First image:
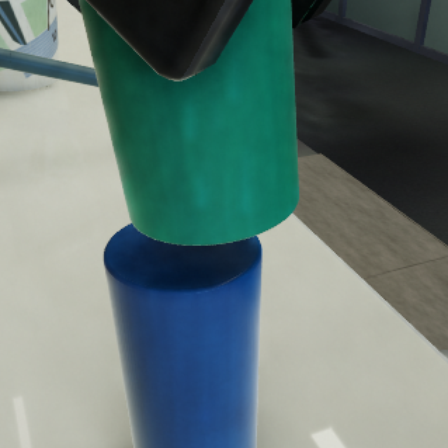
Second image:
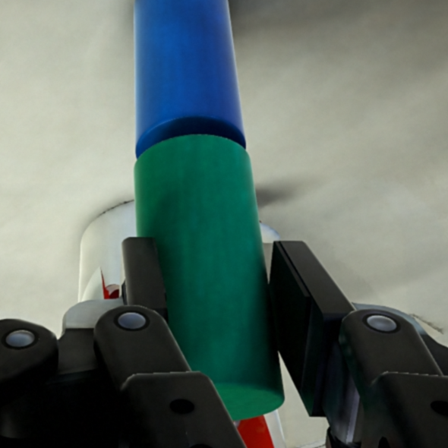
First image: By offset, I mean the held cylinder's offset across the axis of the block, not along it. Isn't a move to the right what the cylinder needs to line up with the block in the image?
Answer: No
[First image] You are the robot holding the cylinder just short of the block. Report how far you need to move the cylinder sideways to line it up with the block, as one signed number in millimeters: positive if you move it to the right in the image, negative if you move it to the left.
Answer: -6.0 mm
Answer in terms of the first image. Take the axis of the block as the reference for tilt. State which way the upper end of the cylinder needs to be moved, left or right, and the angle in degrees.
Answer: Right, 6 degrees
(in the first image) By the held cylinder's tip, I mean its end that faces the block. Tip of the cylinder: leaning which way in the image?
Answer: Right
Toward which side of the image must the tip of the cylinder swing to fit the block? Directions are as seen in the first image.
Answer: Left
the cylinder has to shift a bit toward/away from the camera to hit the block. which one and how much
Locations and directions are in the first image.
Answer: away, 2.6 mm
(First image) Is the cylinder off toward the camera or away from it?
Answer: toward
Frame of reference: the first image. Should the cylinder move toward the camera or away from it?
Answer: away
